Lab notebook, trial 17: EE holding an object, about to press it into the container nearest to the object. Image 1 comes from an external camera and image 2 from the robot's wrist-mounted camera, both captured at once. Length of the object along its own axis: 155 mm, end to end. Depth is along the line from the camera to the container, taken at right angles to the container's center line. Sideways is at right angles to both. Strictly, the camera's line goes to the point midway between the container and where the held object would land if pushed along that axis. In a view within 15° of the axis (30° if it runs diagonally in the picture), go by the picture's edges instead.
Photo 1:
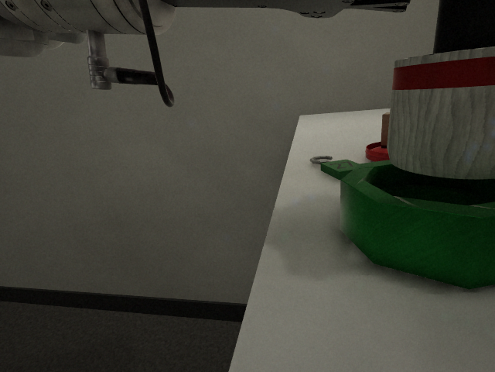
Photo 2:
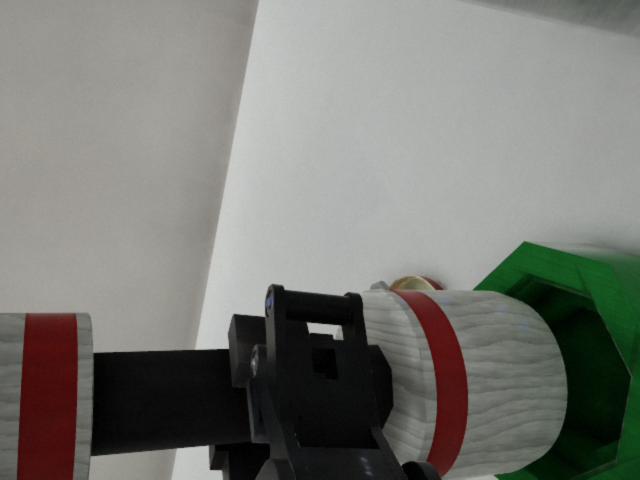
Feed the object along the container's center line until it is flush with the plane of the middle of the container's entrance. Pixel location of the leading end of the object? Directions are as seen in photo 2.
(520, 377)

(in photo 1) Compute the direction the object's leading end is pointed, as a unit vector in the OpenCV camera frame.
[0.08, 0.94, 0.33]

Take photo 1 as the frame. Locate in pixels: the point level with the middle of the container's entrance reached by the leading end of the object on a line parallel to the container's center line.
(447, 174)

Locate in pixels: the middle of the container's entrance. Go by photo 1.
(436, 178)

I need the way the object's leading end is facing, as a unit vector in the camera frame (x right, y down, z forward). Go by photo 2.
[0.91, 0.04, 0.41]

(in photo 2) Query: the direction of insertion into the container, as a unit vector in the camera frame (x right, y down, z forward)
[0.91, 0.03, 0.42]

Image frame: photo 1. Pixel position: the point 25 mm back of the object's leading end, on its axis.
(458, 106)

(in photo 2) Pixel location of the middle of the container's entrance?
(541, 378)

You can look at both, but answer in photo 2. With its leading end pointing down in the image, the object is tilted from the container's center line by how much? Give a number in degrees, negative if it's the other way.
0.9

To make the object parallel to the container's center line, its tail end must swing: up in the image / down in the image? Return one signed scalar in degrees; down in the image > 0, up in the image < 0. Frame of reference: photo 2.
0.9

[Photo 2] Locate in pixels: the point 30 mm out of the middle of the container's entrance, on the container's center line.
(457, 385)

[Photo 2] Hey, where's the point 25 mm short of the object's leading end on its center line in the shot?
(436, 382)

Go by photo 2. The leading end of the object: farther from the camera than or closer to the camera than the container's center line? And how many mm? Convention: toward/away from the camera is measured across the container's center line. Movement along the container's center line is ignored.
8.5 mm farther

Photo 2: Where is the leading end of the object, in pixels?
(506, 378)

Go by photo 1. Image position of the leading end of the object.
(448, 163)

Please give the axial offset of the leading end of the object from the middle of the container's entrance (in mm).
5.5

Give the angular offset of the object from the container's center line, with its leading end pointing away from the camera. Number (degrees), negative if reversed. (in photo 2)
-0.6

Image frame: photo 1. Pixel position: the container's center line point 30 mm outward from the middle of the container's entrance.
(444, 110)

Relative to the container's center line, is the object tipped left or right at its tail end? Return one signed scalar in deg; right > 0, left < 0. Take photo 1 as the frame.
1.1

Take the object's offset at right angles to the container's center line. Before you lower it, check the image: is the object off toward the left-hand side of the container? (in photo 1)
No
